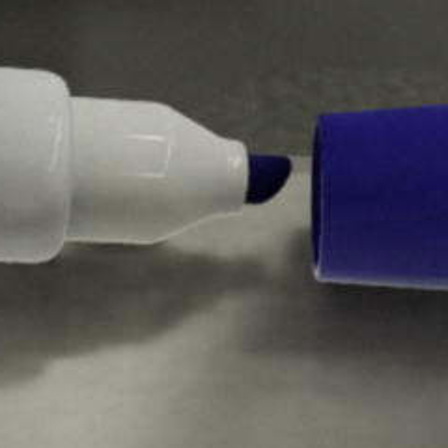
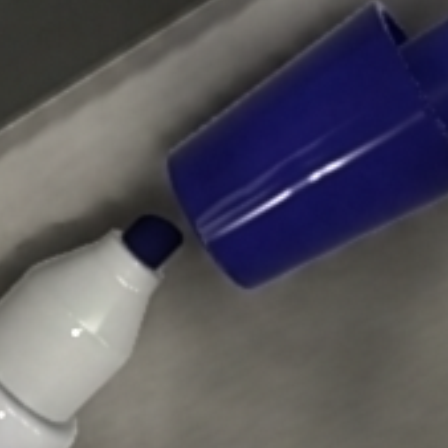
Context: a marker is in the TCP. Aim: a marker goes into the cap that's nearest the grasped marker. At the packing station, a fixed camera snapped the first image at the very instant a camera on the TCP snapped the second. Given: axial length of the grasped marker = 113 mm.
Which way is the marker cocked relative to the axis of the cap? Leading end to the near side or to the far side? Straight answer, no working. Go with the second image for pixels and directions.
Far side
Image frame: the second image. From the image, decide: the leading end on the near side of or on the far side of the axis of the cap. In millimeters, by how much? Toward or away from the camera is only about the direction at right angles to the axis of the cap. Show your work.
The second image: leading end at (174, 222), cap at (211, 221)
The first image: leading end at (288, 171), cap at (316, 198)
Let g be the gap along the axis, d the offset away from the second image's camera, and s the offset downward in the second image
s ≈ -1.7 mm
In the second image it looks 3.0 mm out along the axis: 0.97 g - 0.23 d = 3.0
In the first image it looks -2.5 mm across the axis (down is positive): 0.99 d + 0.14 s = -2.5
Solving: g = 2.6 mm, d = -2.3 mm
So: Near side, 2.3 mm
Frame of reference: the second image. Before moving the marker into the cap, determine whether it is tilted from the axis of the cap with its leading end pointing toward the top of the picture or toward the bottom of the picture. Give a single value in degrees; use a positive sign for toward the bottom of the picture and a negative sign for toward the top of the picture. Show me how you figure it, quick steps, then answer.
Leading end at (174, 222)
20 mm back along its center line: (31, 367)
If it were straight, that would be at (6, 324)
The difference has a component of 48.9 px toward the bottom of the picture
At about 10.07 px/mm, that's 48.9 / 10.07 = 4.9 mm
Its back end leans asin(4.9 / 20) = 14° that way, so its leading end points toward the top of the picture
So: -14
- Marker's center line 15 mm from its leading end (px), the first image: (132, 162)
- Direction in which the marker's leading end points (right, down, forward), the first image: [0.98, 0.02, 0.22]
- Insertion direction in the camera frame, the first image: [1.00, 0.00, -0.04]
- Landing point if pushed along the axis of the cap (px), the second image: (196, 208)
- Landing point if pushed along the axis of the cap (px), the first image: (315, 171)
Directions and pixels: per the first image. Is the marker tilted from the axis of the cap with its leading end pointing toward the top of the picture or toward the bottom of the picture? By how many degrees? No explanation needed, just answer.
Down, 3 deg
